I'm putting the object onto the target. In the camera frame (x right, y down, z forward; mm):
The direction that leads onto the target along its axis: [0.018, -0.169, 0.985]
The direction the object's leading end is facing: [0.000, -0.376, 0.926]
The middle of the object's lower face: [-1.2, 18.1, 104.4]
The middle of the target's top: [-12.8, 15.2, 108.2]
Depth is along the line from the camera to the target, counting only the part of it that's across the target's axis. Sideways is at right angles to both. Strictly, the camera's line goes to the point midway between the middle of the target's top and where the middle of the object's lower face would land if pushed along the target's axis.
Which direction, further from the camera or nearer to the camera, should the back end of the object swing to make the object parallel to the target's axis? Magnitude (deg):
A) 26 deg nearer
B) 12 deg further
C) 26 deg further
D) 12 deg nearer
D

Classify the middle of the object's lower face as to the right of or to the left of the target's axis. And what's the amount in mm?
right, 11.8 mm

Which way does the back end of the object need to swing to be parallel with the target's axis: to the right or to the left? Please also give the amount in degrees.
left, 4 deg
